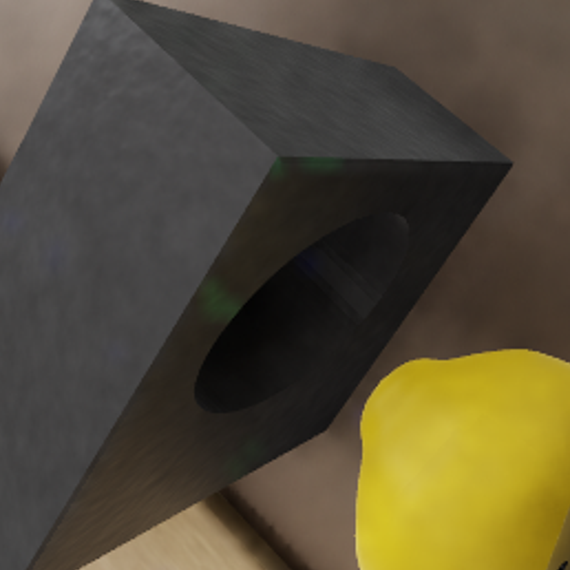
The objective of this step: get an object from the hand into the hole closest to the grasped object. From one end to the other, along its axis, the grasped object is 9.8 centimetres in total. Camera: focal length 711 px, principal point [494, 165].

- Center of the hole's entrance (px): [313, 314]
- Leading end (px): [381, 380]
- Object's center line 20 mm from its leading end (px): [449, 449]
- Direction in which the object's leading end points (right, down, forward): [-0.72, -0.67, 0.15]
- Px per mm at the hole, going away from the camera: 1.4
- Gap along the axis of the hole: 30.4 mm
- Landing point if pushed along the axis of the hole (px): [288, 285]
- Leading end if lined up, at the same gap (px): [396, 398]
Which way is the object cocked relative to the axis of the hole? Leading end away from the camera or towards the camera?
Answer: Towards
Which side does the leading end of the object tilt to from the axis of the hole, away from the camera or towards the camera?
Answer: Towards
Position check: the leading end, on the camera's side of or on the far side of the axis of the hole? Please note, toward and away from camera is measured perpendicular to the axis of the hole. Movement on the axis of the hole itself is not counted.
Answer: Camera's side
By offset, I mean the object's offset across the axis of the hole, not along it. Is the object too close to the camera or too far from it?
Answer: Too close
